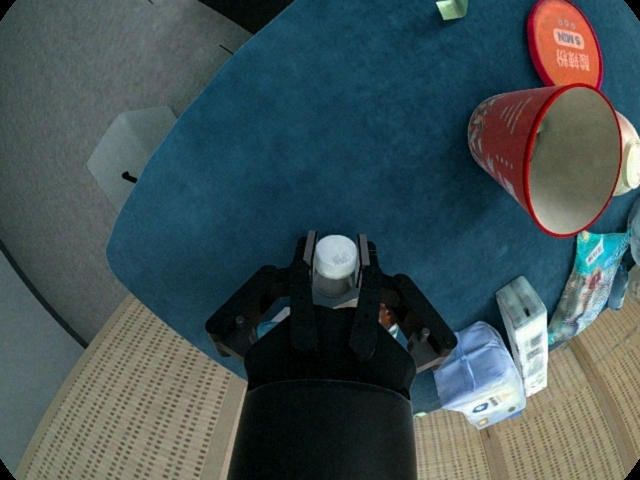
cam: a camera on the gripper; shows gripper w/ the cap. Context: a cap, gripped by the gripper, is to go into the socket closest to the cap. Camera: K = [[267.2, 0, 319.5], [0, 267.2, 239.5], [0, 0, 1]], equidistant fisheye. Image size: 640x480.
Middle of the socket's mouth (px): (333, 281)
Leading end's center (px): (335, 263)
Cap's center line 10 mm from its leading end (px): (335, 254)
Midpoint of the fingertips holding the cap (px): (336, 247)
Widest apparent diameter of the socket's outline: 38 px
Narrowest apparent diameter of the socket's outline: 30 px
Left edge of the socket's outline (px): (314, 279)
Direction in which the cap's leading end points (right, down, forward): [-0.01, 0.70, 0.71]
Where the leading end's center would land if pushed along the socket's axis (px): (333, 281)
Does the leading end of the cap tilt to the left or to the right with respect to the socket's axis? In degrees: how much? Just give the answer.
1° right
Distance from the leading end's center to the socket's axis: 0 mm
